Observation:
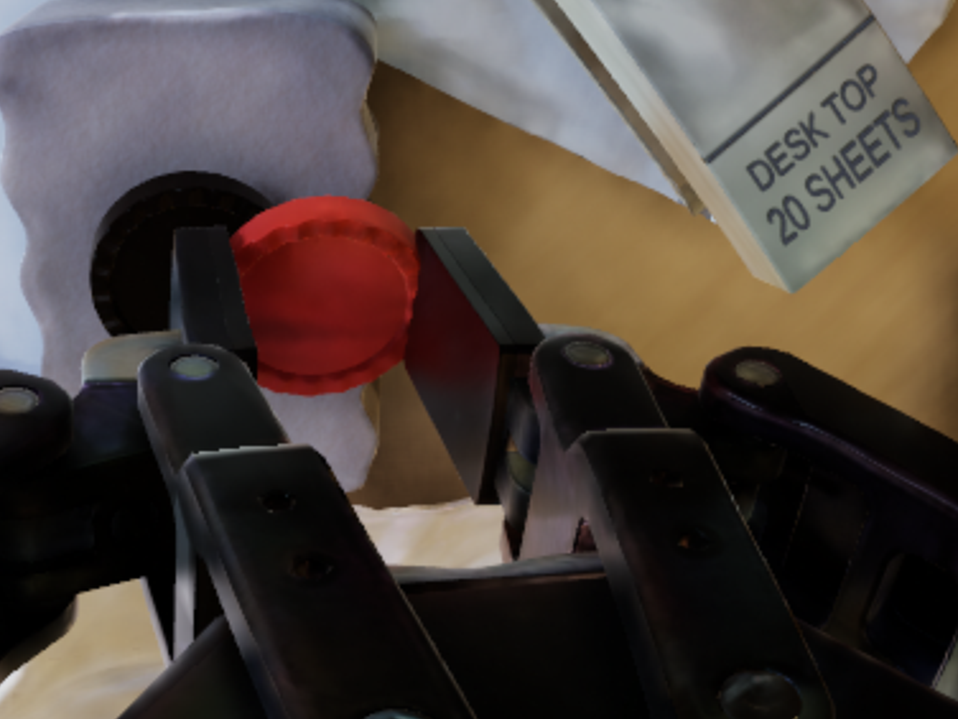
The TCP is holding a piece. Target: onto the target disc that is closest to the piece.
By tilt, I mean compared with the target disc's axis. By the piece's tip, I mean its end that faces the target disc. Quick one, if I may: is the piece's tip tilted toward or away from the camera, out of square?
Toward

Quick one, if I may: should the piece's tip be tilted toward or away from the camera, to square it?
Away

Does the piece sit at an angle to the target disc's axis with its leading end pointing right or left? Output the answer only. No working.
Left

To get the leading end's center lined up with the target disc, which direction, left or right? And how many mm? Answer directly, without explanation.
17.6 mm left

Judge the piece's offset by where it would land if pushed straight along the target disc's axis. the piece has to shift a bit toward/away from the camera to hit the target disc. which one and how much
away, 2.0 mm

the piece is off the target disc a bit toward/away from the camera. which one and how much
toward, 2.0 mm
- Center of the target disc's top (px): (196, 287)
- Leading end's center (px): (318, 286)
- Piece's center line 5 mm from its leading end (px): (324, 307)
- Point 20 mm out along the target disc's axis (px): (192, 356)
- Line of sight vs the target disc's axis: 27°
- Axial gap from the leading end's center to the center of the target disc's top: 5.2 mm
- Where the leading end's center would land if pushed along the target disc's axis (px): (316, 269)
